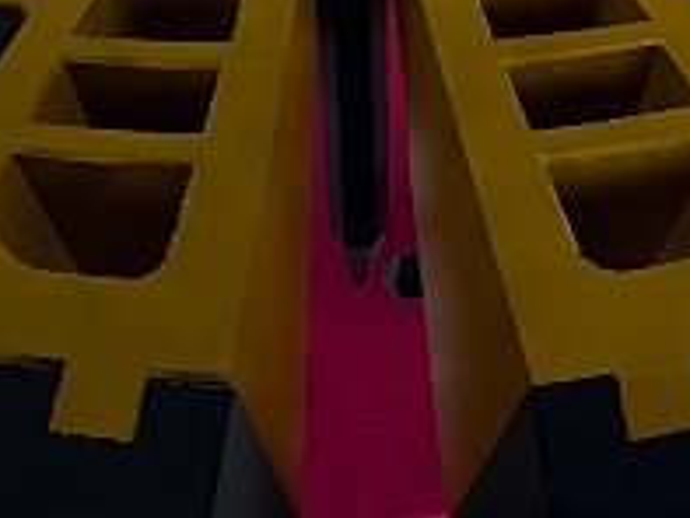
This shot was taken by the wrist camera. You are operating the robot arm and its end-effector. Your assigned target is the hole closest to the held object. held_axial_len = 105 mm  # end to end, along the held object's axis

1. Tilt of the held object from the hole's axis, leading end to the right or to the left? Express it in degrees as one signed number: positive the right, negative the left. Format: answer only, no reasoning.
1
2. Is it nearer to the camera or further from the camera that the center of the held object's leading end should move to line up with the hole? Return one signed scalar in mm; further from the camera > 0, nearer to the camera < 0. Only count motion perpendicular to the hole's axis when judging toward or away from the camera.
4.0
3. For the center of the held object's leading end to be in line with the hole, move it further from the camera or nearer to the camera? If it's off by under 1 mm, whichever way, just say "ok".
further
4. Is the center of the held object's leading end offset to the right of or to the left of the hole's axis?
left
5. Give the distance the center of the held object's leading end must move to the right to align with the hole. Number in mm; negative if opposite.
7.5
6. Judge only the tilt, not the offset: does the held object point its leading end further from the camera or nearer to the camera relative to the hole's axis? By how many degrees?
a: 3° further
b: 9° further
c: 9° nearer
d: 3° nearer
c
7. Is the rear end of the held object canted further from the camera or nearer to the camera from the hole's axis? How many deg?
further, 9°
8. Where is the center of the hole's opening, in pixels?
(416, 275)
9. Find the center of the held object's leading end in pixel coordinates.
(360, 284)
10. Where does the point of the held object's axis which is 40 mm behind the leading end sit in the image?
(354, 82)
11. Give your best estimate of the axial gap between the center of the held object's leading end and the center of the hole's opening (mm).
4.8 mm
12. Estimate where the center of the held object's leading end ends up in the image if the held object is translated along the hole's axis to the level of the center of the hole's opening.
(360, 298)
